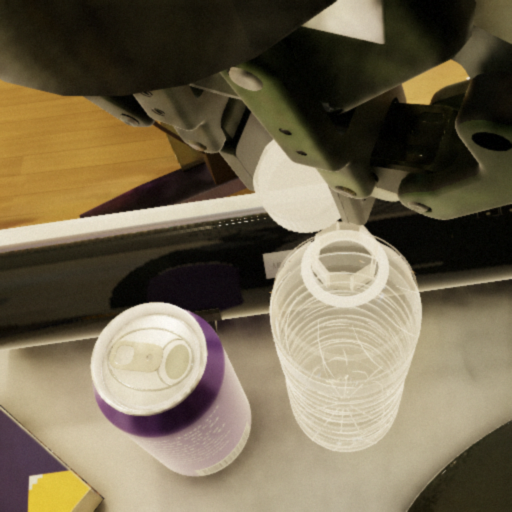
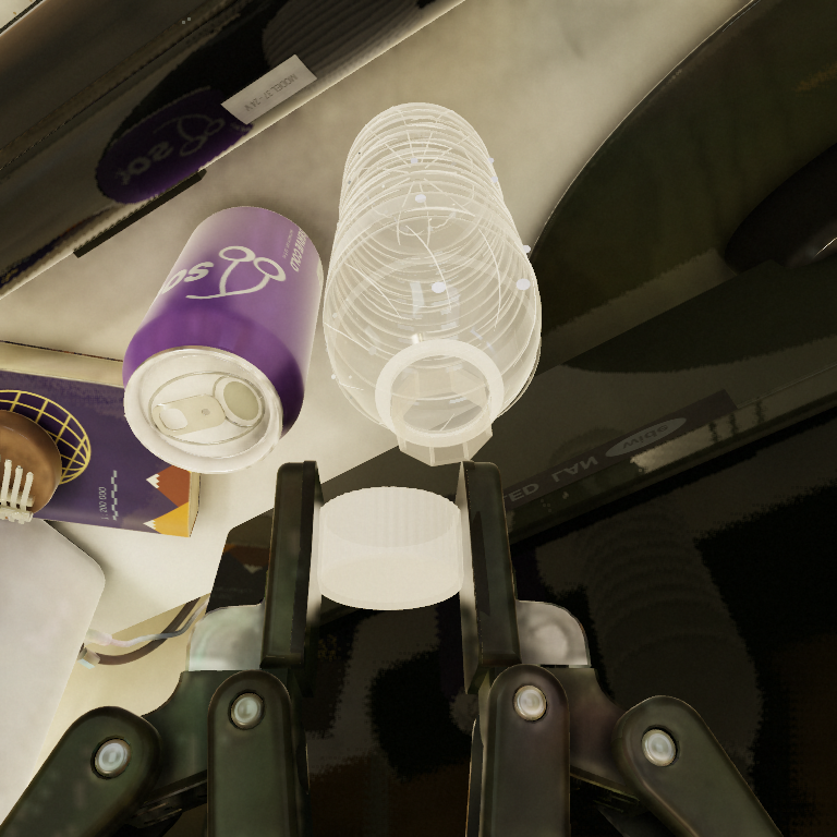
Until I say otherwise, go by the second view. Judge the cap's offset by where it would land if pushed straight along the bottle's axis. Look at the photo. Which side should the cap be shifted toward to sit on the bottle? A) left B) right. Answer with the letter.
B
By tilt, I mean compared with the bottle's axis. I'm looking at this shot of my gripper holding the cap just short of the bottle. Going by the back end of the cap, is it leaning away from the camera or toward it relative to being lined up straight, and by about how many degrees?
Away from the camera, 19°
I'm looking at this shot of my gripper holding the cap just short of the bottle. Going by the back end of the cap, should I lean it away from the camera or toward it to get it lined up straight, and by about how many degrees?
Toward the camera, 19°
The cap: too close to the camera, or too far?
Too close
